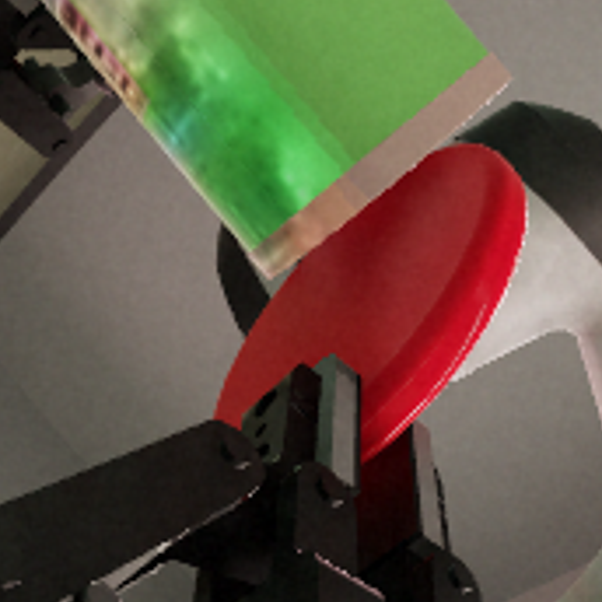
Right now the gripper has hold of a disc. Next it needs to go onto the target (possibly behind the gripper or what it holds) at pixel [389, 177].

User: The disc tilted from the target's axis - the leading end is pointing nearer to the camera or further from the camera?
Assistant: Nearer
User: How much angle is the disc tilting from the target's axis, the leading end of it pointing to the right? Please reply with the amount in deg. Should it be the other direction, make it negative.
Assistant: -9
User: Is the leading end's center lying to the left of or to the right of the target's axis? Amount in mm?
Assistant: Left, 25.7 mm
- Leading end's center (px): [339, 297]
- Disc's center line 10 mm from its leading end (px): [370, 323]
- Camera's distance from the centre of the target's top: 20.2 cm
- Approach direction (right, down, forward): [-0.64, -0.76, -0.08]
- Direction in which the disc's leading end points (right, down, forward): [-0.72, -0.62, -0.32]
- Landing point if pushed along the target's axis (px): [299, 250]
